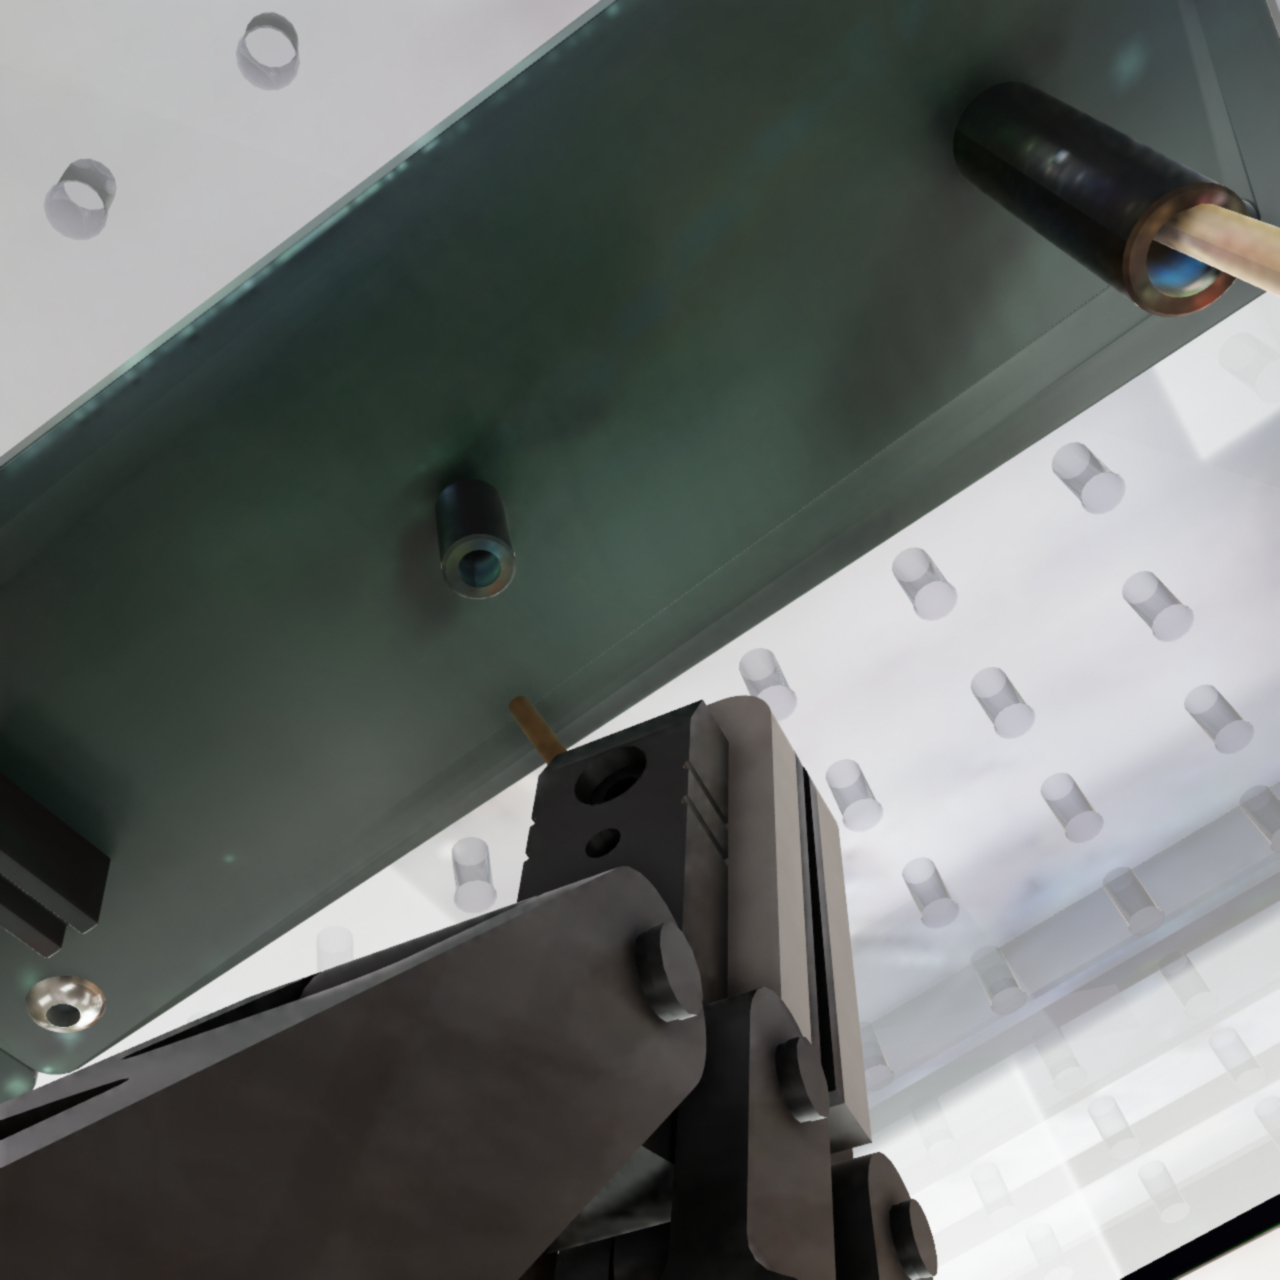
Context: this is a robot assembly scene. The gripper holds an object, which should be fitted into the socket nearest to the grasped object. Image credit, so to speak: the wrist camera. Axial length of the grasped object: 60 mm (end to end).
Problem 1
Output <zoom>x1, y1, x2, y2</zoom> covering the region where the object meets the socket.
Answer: <zoom>260, 470, 710, 920</zoom>
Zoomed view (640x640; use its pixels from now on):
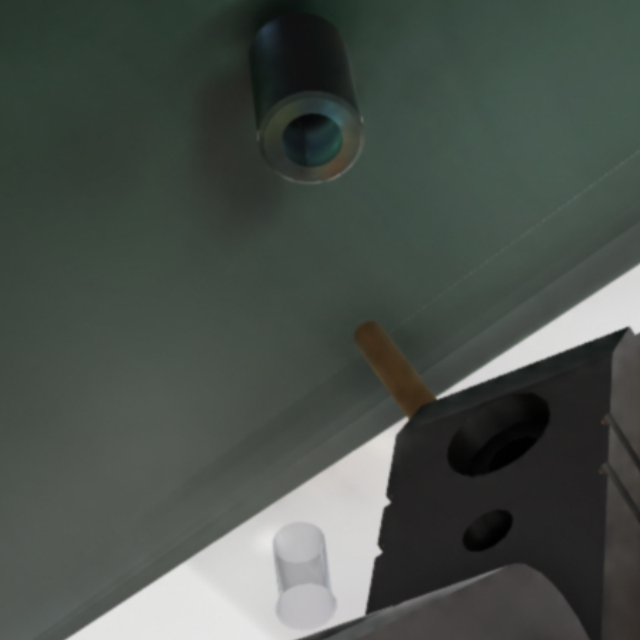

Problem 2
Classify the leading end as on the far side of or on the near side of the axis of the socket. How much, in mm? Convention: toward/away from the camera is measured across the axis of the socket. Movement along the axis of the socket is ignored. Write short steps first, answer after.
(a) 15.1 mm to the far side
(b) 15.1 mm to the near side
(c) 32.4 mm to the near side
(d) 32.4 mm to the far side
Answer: Leading end at x=368, y=334, socket at x=312, y=140
Gap along the axis ≈ 4.8 mm
Pushed straight in, it lands at x=362, y=301
Its miss has a component of 166.8 px to the far side
Scale that way ≈ 11.08 px/mm
Offset = 166.8 / 11.08 = 15.1 mm
Final answer: a

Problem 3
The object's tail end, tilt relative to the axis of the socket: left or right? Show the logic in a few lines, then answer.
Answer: Leading end at x=368, y=334
10 mm back along its center line: x=407, y=388
If it were straight, that would be at x=382, y=411
The difference has a component of 29.0 px right
At about 13.74 px/mm, that's 29.0 / 13.74 = 2.1 mm
Its tail end leans asin(2.1 / 10) = 12° that way, so its leading end points left
Final answer: Right

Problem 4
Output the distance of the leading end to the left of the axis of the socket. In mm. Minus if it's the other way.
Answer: -1.6

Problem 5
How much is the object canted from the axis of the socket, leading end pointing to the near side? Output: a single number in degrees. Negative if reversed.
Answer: -8

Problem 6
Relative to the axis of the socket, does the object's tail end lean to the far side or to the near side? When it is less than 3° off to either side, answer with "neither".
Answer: Near side

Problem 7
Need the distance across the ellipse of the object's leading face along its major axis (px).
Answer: 33 px

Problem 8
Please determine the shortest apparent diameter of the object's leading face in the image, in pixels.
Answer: 28 px

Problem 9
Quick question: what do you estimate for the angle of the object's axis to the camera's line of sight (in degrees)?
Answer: 29°

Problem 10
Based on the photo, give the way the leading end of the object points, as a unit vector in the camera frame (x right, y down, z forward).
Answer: [-0.36, -0.35, 0.86]
